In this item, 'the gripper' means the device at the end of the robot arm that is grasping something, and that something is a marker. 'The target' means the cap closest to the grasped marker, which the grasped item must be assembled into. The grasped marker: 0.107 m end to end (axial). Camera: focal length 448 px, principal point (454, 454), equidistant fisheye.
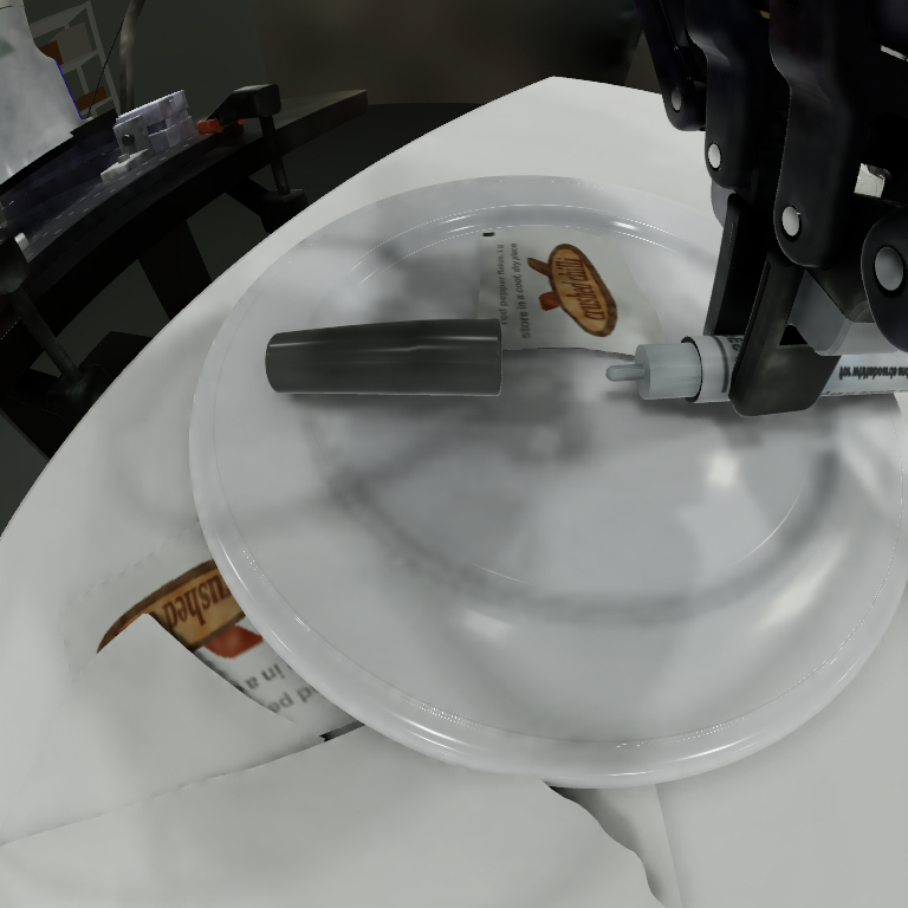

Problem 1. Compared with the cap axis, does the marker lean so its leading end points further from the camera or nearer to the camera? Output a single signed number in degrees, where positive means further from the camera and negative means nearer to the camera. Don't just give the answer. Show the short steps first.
Leading end at (605, 374)
50 mm back along its center line: (804, 366)
If it were straight, that would be at (796, 386)
The difference has a component of 8.2 px nearer to the camera
At about 2.56 px/mm, that's 8.2 / 2.56 = 3.2 mm
Its rear end leans asin(3.2 / 50) = 4° that way, so its leading end points further from the camera
Answer: 4
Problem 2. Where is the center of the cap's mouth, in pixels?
(500, 357)
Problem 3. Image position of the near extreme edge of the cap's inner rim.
(501, 356)
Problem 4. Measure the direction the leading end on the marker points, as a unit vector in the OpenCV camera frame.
[-0.99, 0.08, 0.14]
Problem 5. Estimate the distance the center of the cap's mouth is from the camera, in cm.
8.7 cm
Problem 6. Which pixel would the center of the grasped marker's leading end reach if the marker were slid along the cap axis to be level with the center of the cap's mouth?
(499, 371)
